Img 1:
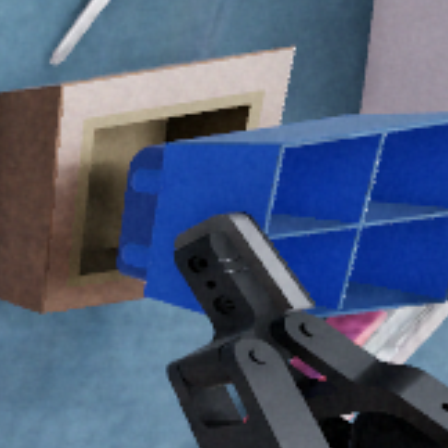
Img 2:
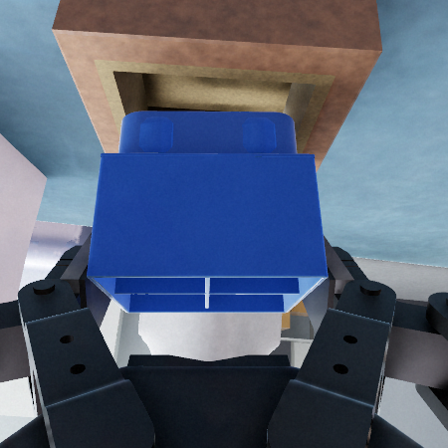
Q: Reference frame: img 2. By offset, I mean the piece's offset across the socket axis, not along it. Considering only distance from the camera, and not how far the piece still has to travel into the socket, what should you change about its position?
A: Move it farther from the camera

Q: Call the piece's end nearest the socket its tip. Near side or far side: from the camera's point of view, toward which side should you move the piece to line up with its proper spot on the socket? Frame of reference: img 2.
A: Far side

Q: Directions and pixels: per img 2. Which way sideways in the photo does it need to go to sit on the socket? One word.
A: right

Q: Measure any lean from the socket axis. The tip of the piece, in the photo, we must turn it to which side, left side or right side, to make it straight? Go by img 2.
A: right

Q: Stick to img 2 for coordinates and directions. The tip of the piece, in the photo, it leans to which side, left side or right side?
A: left
